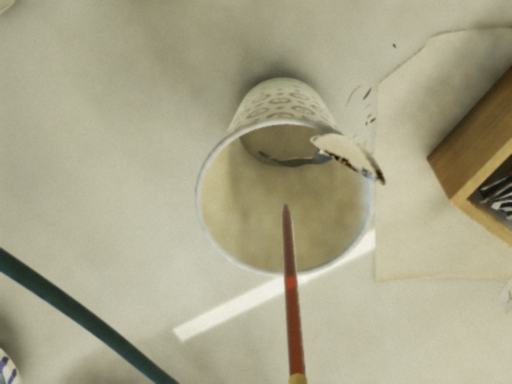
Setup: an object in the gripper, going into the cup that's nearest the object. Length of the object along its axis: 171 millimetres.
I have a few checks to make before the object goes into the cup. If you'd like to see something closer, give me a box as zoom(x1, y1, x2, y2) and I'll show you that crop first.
zoom(140, 40, 440, 340)
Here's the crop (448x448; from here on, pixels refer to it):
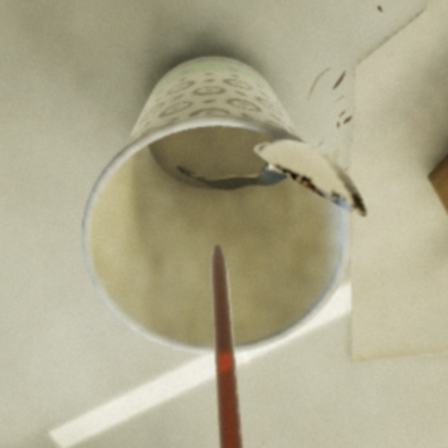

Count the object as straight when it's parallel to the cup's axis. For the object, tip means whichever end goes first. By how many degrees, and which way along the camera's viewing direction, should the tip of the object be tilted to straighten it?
4° toward the camera

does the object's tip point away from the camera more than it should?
yes
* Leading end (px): (217, 247)
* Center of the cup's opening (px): (216, 244)
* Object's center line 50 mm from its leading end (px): (222, 322)
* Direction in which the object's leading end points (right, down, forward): [0.02, -0.39, 0.92]
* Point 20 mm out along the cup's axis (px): (217, 275)
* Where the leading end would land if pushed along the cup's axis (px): (217, 244)
